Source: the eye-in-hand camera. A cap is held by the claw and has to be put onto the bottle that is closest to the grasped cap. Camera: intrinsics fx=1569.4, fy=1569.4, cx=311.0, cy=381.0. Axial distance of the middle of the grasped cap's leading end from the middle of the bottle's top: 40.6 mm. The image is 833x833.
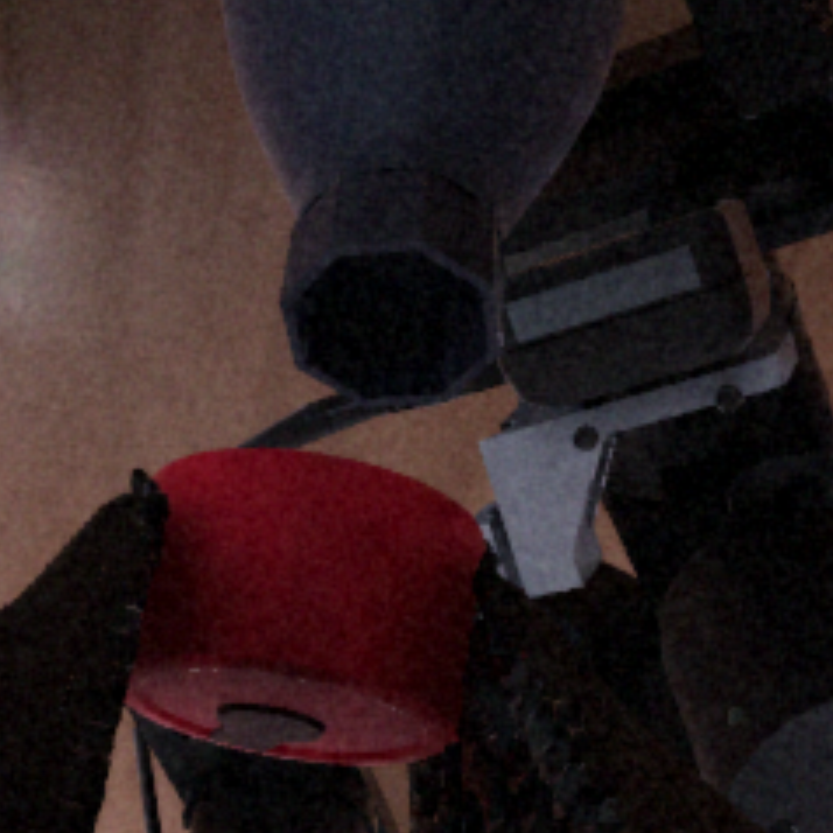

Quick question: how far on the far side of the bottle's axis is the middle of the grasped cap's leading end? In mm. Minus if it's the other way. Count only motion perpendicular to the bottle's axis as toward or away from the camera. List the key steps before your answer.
Leading end at (314, 519), bottle at (391, 327)
Gap along the axis ≈ 40.6 mm
Pushed straight on, it lands at (349, 253)
Its miss has a component of 69.1 px towards the camera
Scale that way ≈ 6.79 px/mm
Offset = 69.1 / 6.79 = 10.2 mm
Final answer: -10.2
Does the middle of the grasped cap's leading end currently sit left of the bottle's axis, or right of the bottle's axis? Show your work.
Leading end at (314, 519), bottle at (391, 327)
Gap along the axis ≈ 40.6 mm
Pushed straight on, it lands at (349, 253)
Its miss has a component of 49.8 px left
Scale that way ≈ 8.75 px/mm
Offset = 49.8 / 8.75 = 5.7 mm
Final answer: left
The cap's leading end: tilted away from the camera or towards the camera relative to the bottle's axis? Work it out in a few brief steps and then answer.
Leading end at (314, 519)
10 mm back along its center line: (297, 621)
If it were straight, that would be at (304, 602)
The difference has a component of 25.2 px away from the camera
At about 7.11 px/mm, that's 25.2 / 7.11 = 3.5 mm
Its tail end leans asin(3.5 / 10) = 20° that way, so its leading end points towards the camera
Final answer: towards
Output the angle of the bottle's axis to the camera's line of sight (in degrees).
40
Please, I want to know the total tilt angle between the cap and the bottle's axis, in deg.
21
